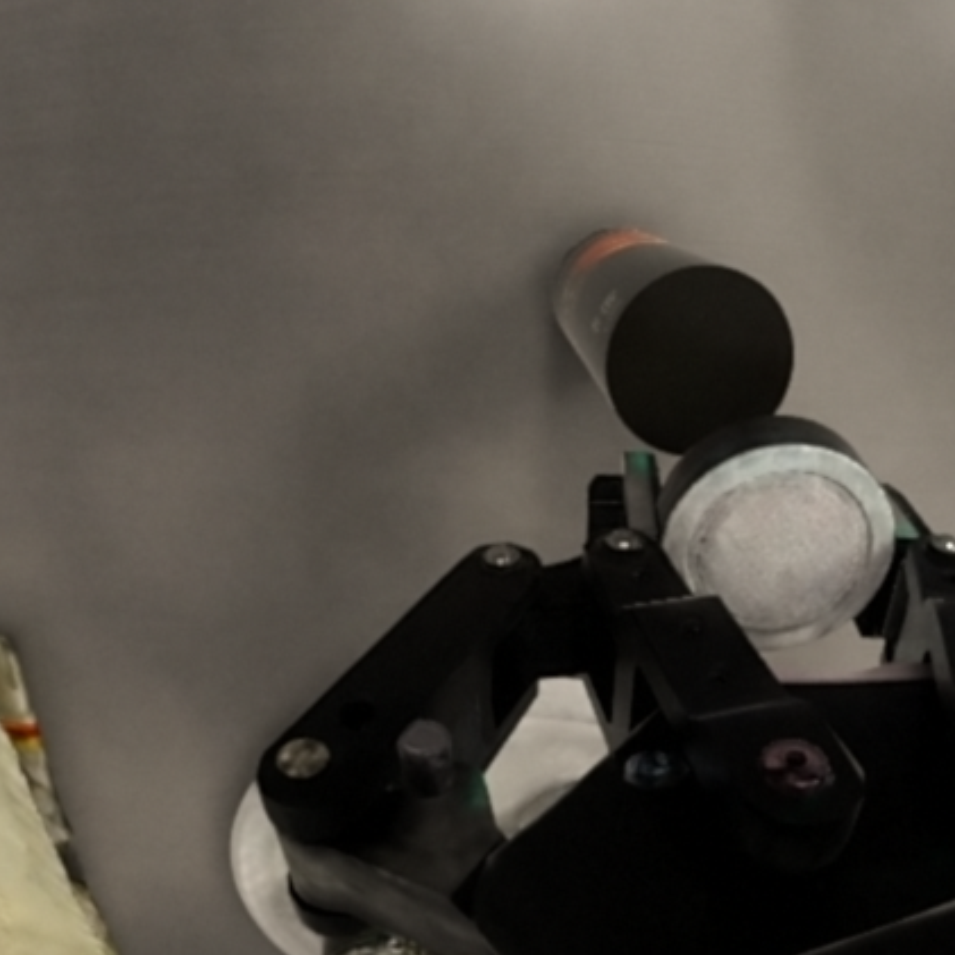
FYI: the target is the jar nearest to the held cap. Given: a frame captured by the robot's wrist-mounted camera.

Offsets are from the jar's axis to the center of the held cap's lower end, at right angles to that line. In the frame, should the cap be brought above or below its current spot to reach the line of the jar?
Above
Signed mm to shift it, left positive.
4 mm
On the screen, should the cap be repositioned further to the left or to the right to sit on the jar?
It should be repositioned further to the left.
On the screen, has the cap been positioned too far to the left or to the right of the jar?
It has been positioned too far to the right.
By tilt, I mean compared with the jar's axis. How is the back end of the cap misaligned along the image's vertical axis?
Tilted down
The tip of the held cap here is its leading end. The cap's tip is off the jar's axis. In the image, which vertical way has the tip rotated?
Up
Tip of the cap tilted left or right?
Right
